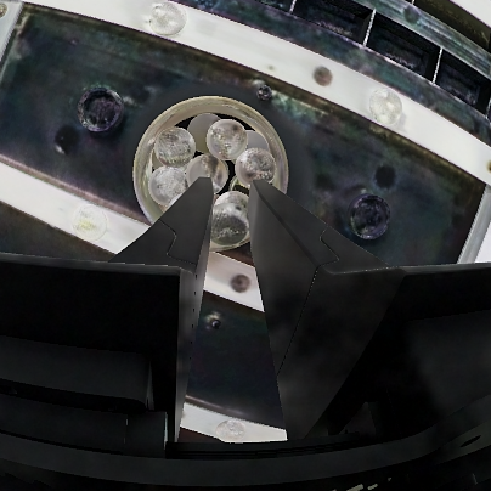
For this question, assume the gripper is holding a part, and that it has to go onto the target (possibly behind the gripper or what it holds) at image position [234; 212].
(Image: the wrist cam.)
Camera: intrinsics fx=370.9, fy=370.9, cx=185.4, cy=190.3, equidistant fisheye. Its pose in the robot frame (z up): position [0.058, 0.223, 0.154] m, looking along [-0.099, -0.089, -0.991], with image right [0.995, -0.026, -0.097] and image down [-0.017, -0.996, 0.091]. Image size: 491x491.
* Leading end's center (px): [226, 223]
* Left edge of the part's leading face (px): [202, 223]
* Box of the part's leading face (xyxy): [202, 201, 250, 243]
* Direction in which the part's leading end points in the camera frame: [0.04, -0.42, 0.91]
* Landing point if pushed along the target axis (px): [226, 214]
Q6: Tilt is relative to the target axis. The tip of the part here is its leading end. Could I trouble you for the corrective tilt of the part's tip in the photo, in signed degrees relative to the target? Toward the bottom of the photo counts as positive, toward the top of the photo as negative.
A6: +20°
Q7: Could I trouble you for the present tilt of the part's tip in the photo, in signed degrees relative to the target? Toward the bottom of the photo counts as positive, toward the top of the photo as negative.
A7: -20°
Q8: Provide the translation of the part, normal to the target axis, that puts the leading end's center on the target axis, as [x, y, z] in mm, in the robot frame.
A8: [2.9, 0.6, 0.0]
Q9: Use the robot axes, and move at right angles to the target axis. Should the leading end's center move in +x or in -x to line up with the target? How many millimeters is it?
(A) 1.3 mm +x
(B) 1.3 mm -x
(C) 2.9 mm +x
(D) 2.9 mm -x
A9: C
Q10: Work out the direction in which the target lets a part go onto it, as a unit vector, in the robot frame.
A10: [0.00, 0.00, -1.00]
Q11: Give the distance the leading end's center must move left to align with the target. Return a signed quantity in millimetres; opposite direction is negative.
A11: -2.9
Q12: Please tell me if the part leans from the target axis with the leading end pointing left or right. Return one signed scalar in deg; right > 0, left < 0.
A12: -3
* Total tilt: 20 degrees
